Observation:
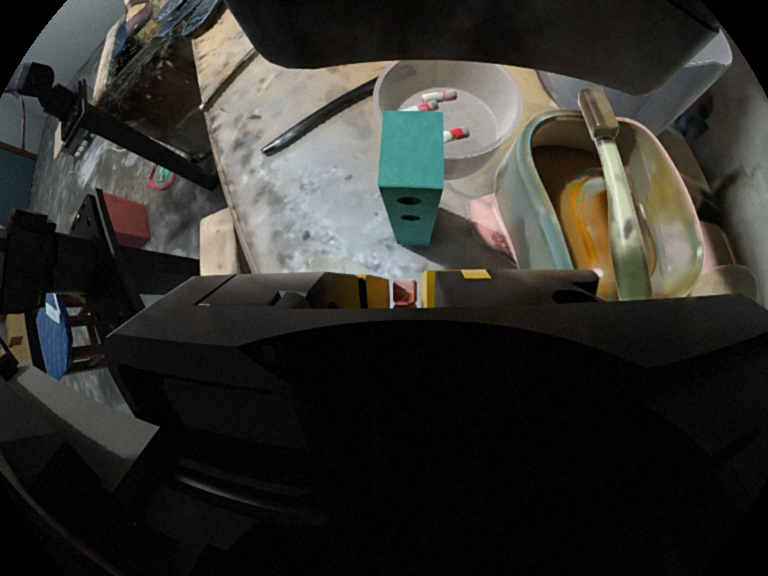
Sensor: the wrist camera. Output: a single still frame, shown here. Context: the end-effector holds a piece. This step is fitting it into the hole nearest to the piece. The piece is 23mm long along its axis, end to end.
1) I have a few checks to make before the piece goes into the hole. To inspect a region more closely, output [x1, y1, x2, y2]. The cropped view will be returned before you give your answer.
[310, 180, 480, 350]
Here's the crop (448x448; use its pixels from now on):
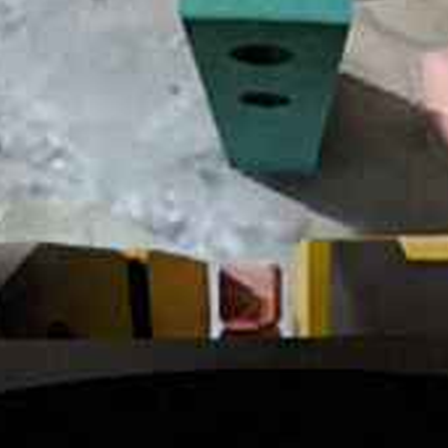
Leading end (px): [250, 262]
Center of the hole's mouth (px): [261, 55]
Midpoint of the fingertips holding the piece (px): [251, 299]
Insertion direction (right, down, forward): [0.06, -1.00, 0.03]
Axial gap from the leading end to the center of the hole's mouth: 29 mm
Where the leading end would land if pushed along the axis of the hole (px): [260, 51]
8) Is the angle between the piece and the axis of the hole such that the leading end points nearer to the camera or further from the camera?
Nearer
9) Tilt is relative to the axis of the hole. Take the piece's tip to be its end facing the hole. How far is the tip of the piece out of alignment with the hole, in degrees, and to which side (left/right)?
4 degrees, left
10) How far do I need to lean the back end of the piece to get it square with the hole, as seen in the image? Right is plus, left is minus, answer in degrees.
-4°
